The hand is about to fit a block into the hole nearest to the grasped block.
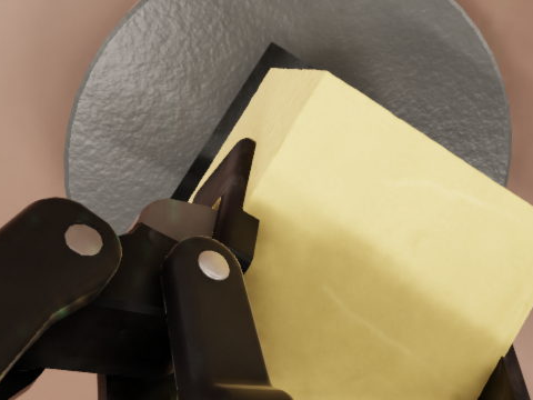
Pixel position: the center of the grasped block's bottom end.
[306, 215]
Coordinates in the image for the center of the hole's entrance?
[301, 171]
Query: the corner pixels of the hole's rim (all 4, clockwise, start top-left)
[271, 41], [429, 140], [328, 286], [166, 203]
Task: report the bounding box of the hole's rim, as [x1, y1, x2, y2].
[166, 41, 429, 286]
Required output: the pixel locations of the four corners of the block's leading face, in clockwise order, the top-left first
[270, 67], [444, 178], [341, 358], [152, 257]
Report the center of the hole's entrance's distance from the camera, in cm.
20.6 cm
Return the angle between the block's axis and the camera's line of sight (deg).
19°
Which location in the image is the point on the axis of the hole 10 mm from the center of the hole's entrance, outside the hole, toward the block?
[306, 183]
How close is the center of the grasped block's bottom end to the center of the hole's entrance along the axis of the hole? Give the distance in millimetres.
31.1 mm
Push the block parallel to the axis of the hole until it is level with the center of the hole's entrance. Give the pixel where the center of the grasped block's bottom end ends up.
[291, 173]
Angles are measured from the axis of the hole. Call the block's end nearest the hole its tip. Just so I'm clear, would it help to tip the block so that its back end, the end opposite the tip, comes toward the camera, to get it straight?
No
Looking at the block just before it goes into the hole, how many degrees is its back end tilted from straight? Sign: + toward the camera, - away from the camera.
+10°
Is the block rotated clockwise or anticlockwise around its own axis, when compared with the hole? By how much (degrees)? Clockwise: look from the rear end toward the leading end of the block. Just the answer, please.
Clockwise, 1°
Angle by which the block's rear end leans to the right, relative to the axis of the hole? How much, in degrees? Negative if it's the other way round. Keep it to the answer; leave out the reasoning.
8
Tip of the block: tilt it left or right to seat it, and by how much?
Right by 8°
